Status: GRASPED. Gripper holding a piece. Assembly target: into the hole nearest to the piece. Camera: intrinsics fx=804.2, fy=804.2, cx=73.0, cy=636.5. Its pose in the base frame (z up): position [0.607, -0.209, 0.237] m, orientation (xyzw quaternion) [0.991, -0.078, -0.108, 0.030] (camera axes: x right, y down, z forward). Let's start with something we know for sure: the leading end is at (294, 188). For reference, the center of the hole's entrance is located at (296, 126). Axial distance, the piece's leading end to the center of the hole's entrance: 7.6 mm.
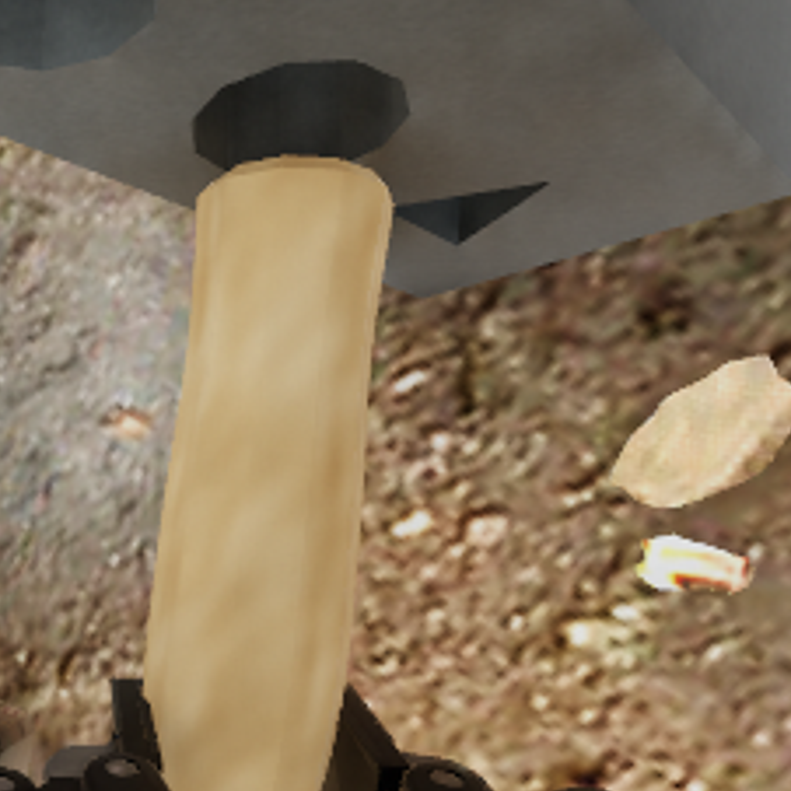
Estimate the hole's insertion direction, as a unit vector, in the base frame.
[0.17, 0.98, 0.00]

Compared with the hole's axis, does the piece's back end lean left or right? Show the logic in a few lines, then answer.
Leading end at (294, 188)
50 mm back along its center line: (262, 485)
If it were straight, that would be at (285, 484)
The difference has a component of 23.8 px left
At about 5.75 px/mm, that's 23.8 / 5.75 = 4.1 mm
Its back end leans asin(4.1 / 50) = 5° that way, so its leading end points right
=> left

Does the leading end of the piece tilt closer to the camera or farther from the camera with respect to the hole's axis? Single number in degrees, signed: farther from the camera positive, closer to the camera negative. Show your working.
If it were straight, the piece would be seen about 66° from end-on
It's seen about 71° from end-on
Its back end leans 71 - 66 = 5° farther from the camera, so its leading end points closer to the camera
=> -5

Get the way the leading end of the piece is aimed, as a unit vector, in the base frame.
[0.25, 0.96, 0.09]

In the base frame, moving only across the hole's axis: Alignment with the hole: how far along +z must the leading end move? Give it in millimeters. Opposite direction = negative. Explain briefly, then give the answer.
Move right ≈ 0.0 mm, along [0.98, -0.17, 0.04]
Move farther from the camera ≈ -5.0 mm, along [0.04, -0.01, -1.00]
z: 0.0 × 0.04 + -5.0 × -1.0 = 5.0 mm
=> 5.0

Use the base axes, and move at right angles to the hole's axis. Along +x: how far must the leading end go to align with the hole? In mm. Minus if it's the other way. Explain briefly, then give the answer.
Move right ≈ 0.0 mm, along [0.98, -0.17, 0.04]
Move farther from the camera ≈ -5.0 mm, along [0.04, -0.01, -1.00]
x: 0.0 × 0.98 + -5.0 × 0.04 = -0.2 mm
=> -0.2

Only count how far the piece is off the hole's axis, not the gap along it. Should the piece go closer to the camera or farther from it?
Closer

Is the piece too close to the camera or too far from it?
Too far
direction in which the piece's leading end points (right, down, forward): [0.07, -0.98, -0.18]
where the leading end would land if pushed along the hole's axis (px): (295, 142)
